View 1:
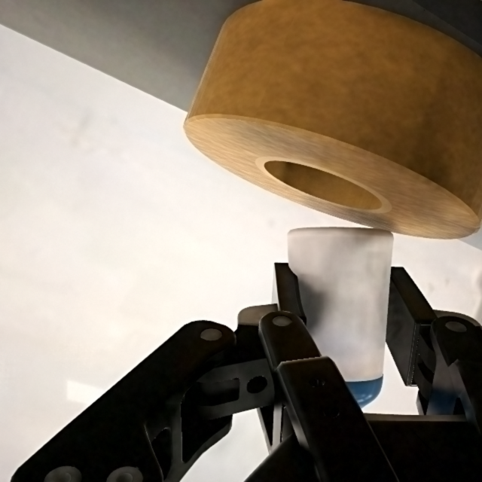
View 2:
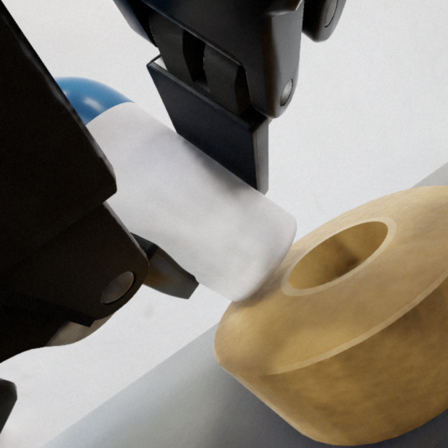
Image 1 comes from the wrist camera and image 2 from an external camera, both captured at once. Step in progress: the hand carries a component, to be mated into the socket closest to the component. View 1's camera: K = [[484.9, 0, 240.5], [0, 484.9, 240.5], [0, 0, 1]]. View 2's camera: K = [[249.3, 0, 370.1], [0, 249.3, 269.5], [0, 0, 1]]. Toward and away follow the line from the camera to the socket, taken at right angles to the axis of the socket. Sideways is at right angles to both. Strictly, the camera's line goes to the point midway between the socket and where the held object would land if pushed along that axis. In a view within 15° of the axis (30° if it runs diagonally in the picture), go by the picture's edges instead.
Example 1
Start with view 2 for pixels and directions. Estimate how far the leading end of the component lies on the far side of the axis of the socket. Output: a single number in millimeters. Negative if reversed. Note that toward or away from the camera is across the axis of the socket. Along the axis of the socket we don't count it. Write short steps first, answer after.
View 2: leading end at (266, 258), socket at (336, 251)
View 1: leading end at (339, 230), socket at (321, 186)
Let g be the gap along the axis, d the offset away from view 2's camera, and s the offset to the right in view 2
s ≈ -20.0 mm
In view 2 it looks 10.5 mm out along the axis: 0.94 g + 0.33 d + 0.04 s = 10.5
In view 1 it looks 10.5 mm across the axis (right is positive): -0.48 d - 0.88 s = 10.5
Solving: g = 6.8 mm, d = 14.8 mm
So: 14.8

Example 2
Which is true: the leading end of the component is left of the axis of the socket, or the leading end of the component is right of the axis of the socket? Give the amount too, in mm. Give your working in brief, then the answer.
Leading end at (266, 258), socket at (336, 251)
Gap along the axis ≈ 6.8 mm
Pushed straight in, it lands at (278, 273)
Its miss has a component of 60.6 px left
Scale that way ≈ 3.03 px/mm
Offset = 60.6 / 3.03 = 20.0 mm
So: 20.0 mm left

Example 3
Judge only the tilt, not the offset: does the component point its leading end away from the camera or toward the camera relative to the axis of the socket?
away

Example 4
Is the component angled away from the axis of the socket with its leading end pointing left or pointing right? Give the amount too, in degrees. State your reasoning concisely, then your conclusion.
Leading end at (266, 258)
30 mm back along its center line: (170, 197)
If it were straight, that would be at (200, 175)
The difference has a component of 36.4 px left
At about 3.83 px/mm, that's 36.4 / 3.83 = 9.5 mm
Its rear end leans asin(9.5 / 30) = 18° that way, so its leading end points right
So: 18° right

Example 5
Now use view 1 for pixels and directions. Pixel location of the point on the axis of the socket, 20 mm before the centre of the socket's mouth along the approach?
(297, 251)

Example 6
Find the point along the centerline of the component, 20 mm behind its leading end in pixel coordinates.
(338, 290)

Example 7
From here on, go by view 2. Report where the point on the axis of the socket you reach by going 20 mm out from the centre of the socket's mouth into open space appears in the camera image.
(301, 194)

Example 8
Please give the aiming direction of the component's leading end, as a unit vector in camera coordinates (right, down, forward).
[0.62, 0.52, 0.59]

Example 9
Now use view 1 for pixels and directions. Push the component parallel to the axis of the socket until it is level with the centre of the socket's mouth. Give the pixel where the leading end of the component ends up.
(346, 210)

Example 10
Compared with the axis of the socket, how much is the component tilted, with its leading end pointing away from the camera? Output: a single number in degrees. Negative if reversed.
-4
